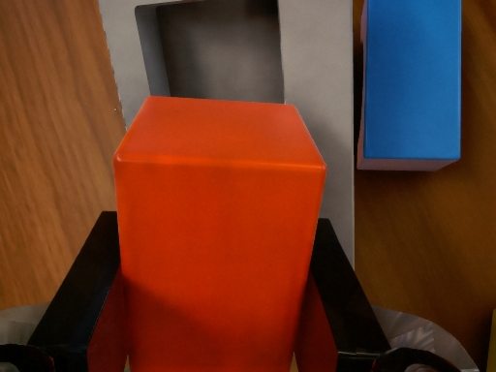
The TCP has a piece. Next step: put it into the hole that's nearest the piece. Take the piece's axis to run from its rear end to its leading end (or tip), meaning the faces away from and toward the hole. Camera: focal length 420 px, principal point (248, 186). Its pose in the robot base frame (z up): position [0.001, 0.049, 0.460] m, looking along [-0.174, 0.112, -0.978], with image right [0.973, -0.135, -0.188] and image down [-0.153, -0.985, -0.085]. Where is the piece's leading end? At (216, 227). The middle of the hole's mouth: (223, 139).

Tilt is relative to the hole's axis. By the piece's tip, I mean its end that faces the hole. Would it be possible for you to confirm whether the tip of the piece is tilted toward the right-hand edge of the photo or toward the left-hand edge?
It is tilted toward the left-hand edge.

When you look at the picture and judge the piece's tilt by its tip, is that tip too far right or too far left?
The tip is too far left.

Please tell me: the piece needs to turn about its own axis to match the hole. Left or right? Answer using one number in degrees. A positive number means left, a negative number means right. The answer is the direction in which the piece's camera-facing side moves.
+10

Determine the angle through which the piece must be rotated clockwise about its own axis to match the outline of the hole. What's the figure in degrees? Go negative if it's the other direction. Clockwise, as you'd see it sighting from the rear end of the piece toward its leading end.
-10

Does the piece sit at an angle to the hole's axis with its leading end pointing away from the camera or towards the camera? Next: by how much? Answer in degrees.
Towards, 3°

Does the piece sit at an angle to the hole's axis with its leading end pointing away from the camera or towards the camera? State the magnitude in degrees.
Towards, 3°

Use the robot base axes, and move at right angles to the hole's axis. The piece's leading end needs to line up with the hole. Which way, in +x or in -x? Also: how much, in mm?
+x, 4.7 mm

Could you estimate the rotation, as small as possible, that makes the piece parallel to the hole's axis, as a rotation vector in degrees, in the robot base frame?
[-5, -4, -2]

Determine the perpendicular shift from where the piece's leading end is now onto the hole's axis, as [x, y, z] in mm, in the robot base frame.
[4.7, 15.2, 8.1]

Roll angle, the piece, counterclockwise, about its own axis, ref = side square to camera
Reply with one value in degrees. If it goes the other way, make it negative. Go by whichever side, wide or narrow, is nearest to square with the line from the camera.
-1

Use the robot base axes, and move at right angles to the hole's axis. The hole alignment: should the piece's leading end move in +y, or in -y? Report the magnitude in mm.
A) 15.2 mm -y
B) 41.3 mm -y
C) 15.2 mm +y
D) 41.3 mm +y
C

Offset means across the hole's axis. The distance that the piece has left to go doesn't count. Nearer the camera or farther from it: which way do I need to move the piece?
Nearer the camera.

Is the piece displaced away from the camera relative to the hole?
Yes
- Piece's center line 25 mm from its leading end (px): (213, 305)
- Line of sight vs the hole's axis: 18°
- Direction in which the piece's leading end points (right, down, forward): [-0.05, -0.46, 0.89]
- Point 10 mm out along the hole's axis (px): (218, 153)
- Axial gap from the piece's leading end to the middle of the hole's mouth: 9.8 mm
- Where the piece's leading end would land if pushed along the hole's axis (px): (220, 208)
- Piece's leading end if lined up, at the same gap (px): (218, 153)
